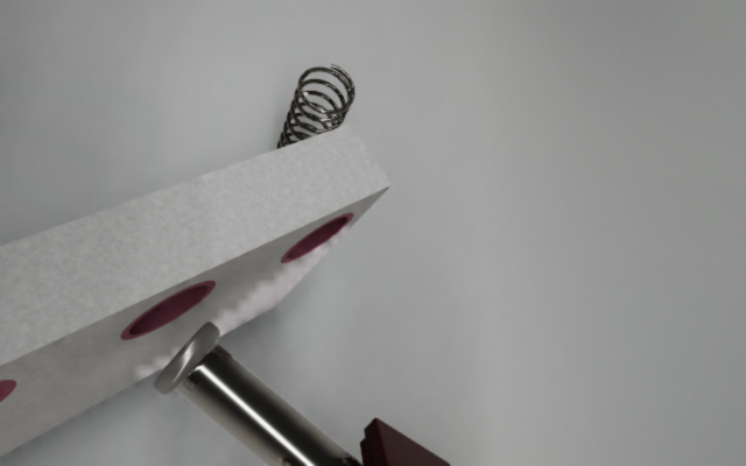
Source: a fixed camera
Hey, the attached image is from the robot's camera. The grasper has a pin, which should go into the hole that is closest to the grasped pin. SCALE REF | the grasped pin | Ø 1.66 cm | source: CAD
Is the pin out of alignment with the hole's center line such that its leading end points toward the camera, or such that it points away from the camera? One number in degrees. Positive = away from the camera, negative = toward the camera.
-7
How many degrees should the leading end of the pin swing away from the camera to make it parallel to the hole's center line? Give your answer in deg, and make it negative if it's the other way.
+7
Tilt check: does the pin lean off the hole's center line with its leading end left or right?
left
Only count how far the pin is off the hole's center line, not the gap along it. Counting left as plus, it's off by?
3 mm
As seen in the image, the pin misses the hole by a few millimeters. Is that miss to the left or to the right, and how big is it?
To the left, 3 mm
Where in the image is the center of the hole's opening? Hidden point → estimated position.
(169, 310)
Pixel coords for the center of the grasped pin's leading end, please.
(179, 352)
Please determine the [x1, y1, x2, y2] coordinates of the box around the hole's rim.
[129, 285, 207, 335]
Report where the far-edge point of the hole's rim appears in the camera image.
(173, 317)
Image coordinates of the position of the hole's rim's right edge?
(208, 287)
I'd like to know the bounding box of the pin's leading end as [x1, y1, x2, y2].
[149, 320, 208, 386]
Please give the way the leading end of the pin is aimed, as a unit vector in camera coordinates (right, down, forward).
[-0.76, -0.65, -0.07]
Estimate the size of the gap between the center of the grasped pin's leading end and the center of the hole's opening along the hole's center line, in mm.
8 mm
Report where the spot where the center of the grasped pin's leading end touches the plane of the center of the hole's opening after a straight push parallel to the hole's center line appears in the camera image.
(159, 318)
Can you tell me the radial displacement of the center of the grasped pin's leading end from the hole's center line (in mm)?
3 mm
